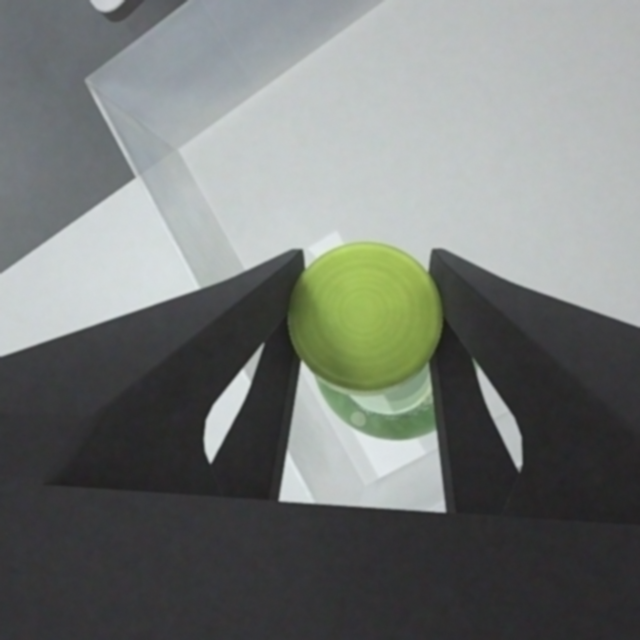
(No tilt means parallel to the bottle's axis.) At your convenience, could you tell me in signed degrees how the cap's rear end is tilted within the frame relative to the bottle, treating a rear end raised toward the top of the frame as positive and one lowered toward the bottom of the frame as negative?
+11.3°

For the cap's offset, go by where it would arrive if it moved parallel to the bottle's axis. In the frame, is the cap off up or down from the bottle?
up

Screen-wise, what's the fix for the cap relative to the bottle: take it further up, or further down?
Take it further down on the screen.

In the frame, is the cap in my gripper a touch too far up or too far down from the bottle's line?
up

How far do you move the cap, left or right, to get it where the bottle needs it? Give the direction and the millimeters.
2.6 mm right

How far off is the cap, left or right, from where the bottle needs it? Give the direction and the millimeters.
2.6 mm left

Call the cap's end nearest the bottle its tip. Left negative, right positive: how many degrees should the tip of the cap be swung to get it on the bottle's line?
4.9°
